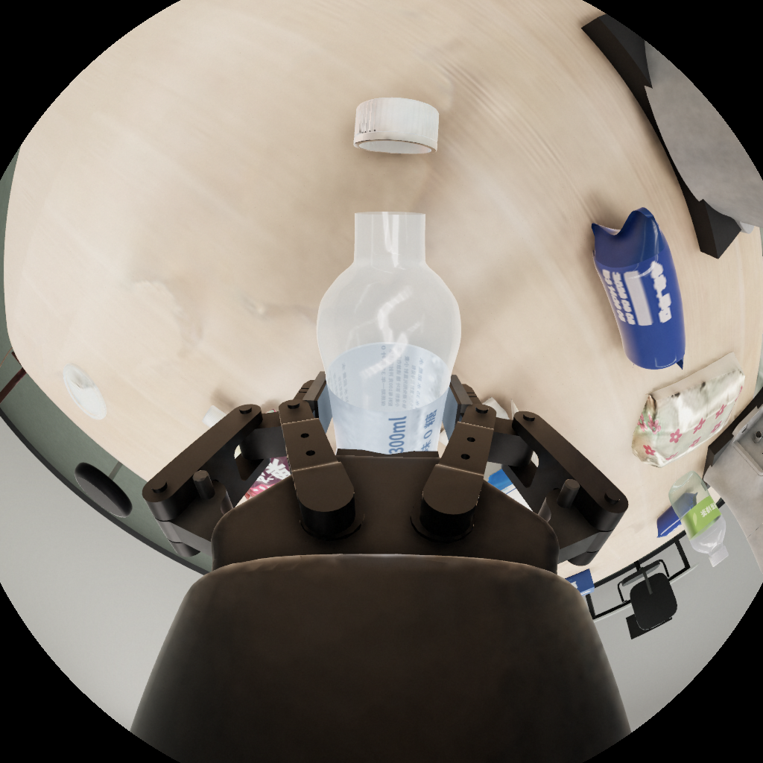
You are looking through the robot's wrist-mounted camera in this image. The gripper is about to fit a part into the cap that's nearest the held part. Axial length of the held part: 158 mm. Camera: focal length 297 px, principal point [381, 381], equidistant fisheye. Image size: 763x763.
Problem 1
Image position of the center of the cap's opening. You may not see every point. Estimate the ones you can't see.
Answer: [395, 147]
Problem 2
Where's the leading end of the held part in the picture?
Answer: [390, 212]
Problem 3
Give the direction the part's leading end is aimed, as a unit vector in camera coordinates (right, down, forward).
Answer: [0.00, -0.82, -0.57]
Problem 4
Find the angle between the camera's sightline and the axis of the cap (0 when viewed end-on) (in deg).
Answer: 79.5 degrees
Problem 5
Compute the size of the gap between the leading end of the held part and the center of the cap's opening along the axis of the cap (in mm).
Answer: 26.9 mm
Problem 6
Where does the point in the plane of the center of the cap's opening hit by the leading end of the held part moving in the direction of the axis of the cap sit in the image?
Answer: [394, 143]
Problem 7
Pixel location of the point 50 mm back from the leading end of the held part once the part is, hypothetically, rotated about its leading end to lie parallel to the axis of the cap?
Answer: [381, 333]
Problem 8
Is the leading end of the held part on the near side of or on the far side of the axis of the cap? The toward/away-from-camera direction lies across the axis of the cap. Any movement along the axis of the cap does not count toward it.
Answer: near side
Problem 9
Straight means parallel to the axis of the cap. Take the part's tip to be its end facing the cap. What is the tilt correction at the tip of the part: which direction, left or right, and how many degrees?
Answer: Right, 3.4°
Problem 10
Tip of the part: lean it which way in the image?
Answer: Right
